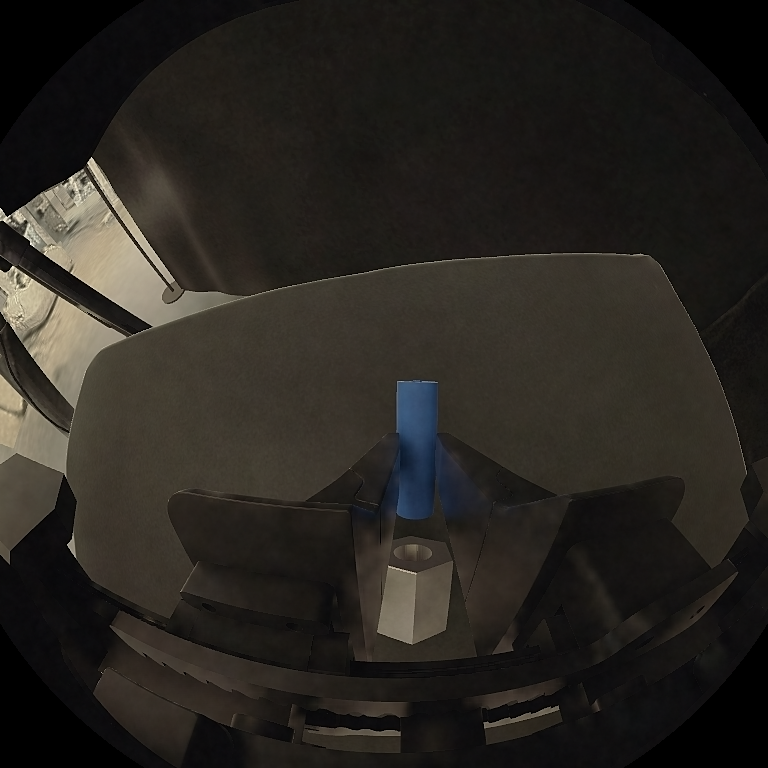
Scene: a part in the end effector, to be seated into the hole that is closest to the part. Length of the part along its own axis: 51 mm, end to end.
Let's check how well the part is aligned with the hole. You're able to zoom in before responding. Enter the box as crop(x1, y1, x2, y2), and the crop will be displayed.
crop(300, 360, 550, 610)
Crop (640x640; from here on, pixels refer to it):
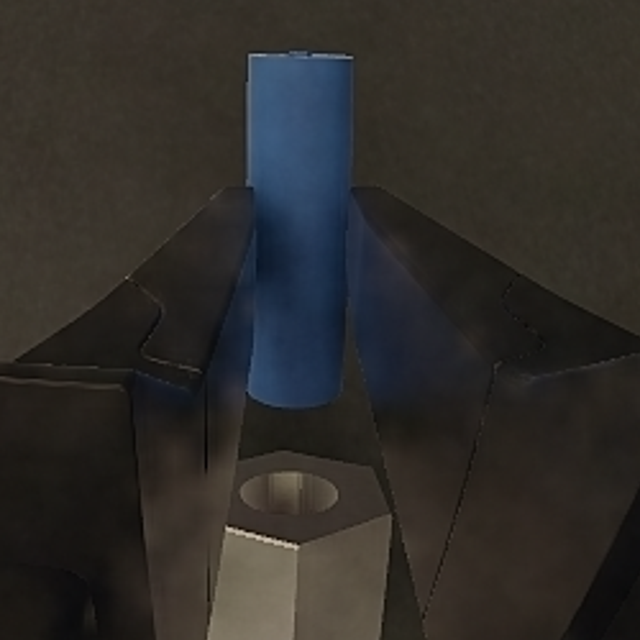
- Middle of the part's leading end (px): (294, 393)
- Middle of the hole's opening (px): (289, 492)
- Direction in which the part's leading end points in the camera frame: [0.00, 1.00, 0.05]
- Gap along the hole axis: 22.0 mm
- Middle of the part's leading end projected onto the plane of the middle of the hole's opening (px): (289, 518)
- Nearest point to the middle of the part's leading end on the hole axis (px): (293, 373)
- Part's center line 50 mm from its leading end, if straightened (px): (299, 58)
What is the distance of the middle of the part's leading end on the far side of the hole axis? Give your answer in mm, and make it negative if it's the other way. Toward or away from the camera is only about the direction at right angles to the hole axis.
-9.2
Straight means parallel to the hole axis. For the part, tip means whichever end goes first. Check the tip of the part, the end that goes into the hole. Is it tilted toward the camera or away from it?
Away from it
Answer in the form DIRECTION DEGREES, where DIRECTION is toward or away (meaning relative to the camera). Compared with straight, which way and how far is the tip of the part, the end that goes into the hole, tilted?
away 6
